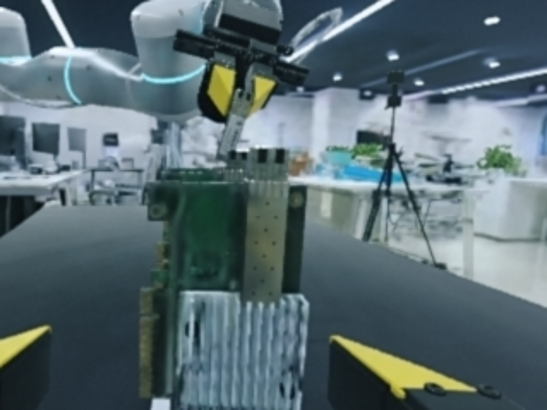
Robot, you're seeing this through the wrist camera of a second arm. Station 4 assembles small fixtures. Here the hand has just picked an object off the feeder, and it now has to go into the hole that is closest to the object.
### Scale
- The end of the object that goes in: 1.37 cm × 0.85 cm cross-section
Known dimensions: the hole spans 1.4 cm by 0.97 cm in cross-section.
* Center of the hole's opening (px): [222, 166]
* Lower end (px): [222, 161]
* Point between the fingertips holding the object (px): [240, 104]
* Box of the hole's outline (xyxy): [213, 166, 232, 166]
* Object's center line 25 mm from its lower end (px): [232, 131]
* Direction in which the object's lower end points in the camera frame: [-0.27, 0.90, 0.35]
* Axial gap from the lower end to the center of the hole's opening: 4.4 mm
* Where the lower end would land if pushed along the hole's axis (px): [222, 166]
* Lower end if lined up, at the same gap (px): [223, 161]
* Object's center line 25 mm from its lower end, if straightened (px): [223, 130]

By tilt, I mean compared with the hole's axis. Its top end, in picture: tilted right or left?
right

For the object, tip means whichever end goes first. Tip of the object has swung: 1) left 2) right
1

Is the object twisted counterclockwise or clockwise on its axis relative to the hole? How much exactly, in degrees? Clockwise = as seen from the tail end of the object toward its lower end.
Can't tell exactly from this view: somewhere between 33 deg clockwise and 15 deg counterclockwise. I'd look again from closer, or from another side.

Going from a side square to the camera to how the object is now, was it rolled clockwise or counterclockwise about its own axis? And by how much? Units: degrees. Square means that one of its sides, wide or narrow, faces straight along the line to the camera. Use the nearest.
Can't tell exactly from this view: probably between 23 deg clockwise and 25 deg counterclockwise. A closer look or another angle would help.

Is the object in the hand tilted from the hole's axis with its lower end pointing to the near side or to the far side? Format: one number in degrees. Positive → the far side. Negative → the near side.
+13

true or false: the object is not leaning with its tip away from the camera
false

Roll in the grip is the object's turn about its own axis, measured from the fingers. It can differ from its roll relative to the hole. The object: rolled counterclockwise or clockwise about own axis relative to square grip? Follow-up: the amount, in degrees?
Unclear from this view: probably between 36 deg clockwise and 12 deg counterclockwise. A closer look or another angle would help.
